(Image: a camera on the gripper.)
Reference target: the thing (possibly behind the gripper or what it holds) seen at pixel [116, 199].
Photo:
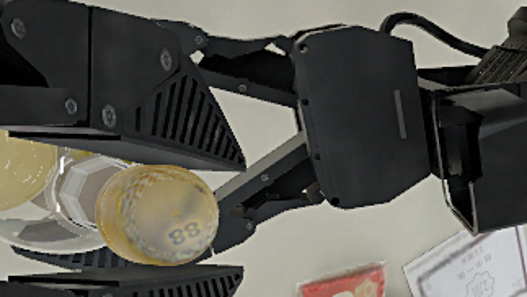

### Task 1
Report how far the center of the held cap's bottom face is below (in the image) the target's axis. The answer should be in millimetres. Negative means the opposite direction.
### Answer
1
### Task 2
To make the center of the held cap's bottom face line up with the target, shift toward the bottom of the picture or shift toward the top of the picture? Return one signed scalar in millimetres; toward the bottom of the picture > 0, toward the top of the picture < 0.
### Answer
-1
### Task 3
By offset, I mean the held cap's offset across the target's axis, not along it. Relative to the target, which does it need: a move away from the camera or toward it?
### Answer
toward
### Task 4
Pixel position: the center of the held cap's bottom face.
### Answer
(148, 214)
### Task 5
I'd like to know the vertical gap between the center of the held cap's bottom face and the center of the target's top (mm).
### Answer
18 mm
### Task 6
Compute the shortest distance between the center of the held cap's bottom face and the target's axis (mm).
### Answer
4 mm
